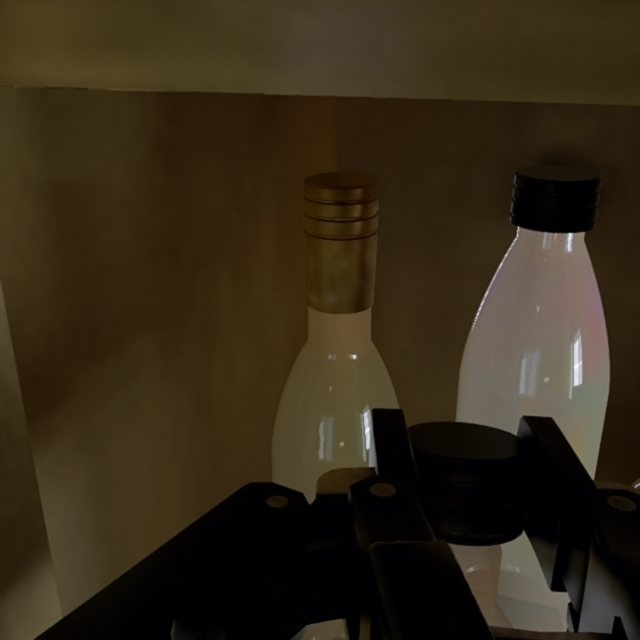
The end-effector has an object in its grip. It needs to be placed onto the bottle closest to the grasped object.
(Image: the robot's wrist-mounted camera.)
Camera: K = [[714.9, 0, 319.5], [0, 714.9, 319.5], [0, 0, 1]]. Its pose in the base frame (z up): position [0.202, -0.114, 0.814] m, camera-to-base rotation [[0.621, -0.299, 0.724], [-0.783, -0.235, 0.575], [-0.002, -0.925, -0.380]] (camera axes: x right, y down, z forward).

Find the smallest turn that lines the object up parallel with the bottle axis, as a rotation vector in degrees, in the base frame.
[7, -13, 0]
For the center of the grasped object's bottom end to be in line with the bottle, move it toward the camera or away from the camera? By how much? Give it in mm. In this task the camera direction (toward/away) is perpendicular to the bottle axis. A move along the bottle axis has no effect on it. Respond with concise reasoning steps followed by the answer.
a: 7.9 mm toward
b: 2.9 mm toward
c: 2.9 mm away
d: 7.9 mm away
Bottom at (458, 517), bottle at (446, 544)
Gap along the axis ≈ 5.7 mm
Pushed straight on, it lands at (456, 537)
Its miss has a component of 8.2 px away from the camera
Scale that way ≈ 2.8 px/mm
Offset = 8.2 / 2.8 = 2.9 mm
So: b
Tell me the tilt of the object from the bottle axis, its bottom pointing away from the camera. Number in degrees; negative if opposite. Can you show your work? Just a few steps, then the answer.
If it were straight, the object would be seen about 53° from end-on
It's seen about 67° from end-on
Its tail end leans 67 - 53 = 14° away from the camera, so its bottom points toward the camera
So: -14
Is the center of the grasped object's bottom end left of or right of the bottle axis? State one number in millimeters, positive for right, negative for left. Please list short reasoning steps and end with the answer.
Bottom at (458, 517), bottle at (446, 544)
Gap along the axis ≈ 5.7 mm
Pushed straight on, it lands at (456, 537)
Its miss has a component of 9.4 px right
Scale that way ≈ 4.4 px/mm
Offset = 9.4 / 4.4 = 2.1 mm
So: 2.1
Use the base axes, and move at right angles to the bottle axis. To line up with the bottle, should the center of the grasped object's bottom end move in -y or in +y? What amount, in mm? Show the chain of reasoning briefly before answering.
Move right ≈ -2.1 mm, along [0.43, -0.90, 0.00]
Move away from the camera ≈ -2.9 mm, along [0.90, 0.43, 0.00]
y: -2.1 × -0.9 + -2.9 × 0.43 = 0.6 mm
So: 0.6 mm +y
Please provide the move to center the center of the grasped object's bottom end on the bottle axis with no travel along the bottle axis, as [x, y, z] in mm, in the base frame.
[-3.6, 0.7, 0.0]
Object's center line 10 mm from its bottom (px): (461, 476)
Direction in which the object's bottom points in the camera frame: [-0.04, 0.99, 0.14]
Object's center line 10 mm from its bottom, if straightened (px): (461, 481)
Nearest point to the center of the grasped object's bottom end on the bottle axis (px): (447, 524)
